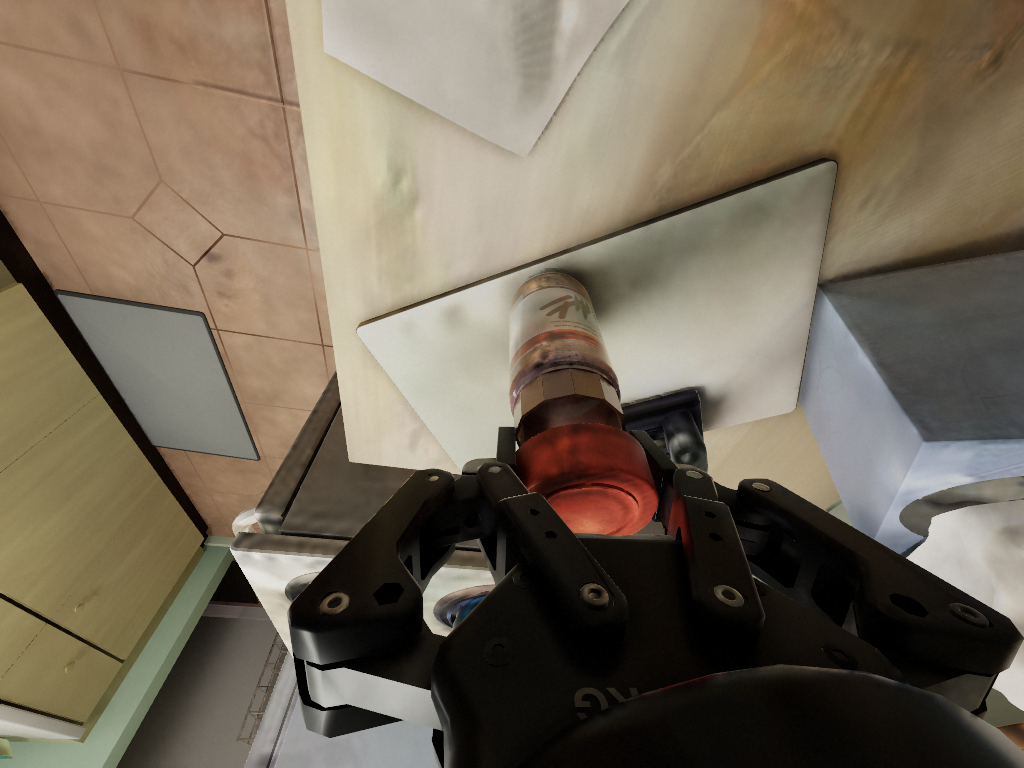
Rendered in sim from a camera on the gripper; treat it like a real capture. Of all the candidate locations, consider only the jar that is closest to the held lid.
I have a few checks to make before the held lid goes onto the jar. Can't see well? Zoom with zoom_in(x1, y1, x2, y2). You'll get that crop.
zoom_in(440, 320, 690, 570)
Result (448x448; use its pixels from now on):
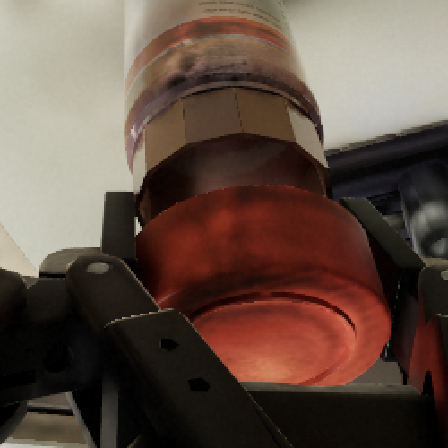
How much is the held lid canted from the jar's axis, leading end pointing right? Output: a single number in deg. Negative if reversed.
-0.6
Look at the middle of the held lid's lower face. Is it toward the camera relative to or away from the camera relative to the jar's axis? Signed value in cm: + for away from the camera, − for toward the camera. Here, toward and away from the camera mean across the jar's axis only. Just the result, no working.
0.24
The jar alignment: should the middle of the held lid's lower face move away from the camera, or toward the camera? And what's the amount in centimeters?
0.24 cm toward
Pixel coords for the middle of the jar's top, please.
(233, 207)
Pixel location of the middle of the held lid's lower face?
(244, 268)
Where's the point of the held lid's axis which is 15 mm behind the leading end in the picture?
(254, 327)
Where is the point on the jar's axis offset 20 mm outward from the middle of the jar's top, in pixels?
(244, 275)
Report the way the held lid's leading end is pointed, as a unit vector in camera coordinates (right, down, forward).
[-0.01, -0.64, 0.77]
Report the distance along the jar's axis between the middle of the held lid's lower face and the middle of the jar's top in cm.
1.66 cm
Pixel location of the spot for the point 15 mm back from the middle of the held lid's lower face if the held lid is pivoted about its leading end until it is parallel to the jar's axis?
(254, 327)
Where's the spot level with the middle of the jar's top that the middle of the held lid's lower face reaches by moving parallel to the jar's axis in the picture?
(235, 213)
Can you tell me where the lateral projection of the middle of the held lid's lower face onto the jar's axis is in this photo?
(242, 262)
